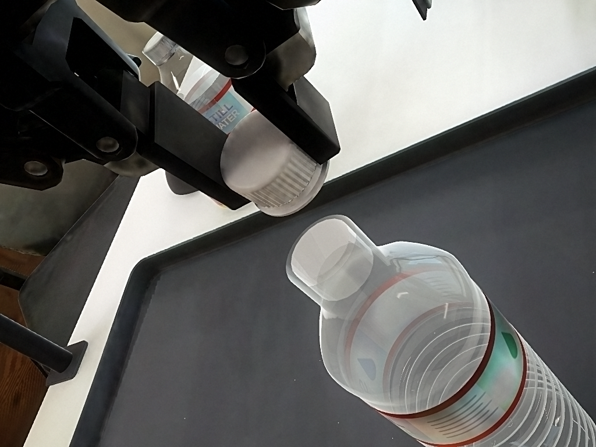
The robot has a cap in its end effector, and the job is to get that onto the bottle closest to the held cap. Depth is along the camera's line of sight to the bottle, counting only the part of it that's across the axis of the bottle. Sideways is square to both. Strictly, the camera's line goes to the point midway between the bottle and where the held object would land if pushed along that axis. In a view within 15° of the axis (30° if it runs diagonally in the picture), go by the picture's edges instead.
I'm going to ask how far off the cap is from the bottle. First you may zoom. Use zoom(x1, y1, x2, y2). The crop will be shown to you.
zoom(230, 70, 450, 290)
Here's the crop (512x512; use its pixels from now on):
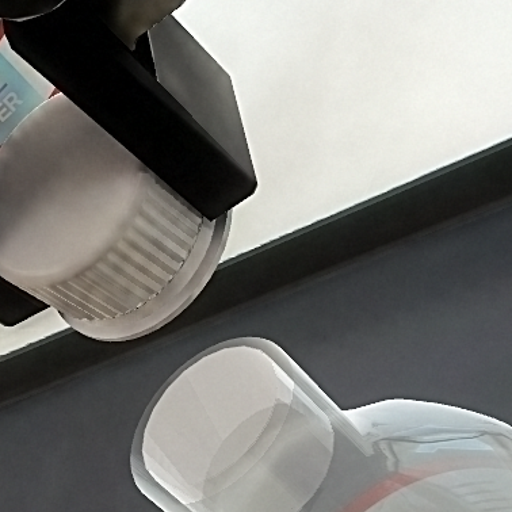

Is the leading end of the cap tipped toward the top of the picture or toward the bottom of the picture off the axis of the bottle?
up

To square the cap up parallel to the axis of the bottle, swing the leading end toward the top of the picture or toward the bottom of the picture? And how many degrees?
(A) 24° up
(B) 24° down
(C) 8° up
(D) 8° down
D

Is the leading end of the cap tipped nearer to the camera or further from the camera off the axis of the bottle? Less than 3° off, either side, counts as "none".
further

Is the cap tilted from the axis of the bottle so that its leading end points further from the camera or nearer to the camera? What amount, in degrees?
15° further

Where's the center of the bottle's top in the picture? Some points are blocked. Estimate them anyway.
[208, 413]

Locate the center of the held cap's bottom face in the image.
[140, 238]

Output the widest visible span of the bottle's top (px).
166

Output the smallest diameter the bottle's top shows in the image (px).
101

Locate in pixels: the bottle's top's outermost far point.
[174, 378]

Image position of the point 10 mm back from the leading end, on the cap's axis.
[90, 203]

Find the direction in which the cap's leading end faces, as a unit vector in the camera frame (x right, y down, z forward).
[0.58, 0.34, 0.74]

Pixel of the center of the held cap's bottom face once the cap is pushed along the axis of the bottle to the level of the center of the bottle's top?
[252, 354]

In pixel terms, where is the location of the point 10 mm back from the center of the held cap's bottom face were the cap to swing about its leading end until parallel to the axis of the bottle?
[89, 186]
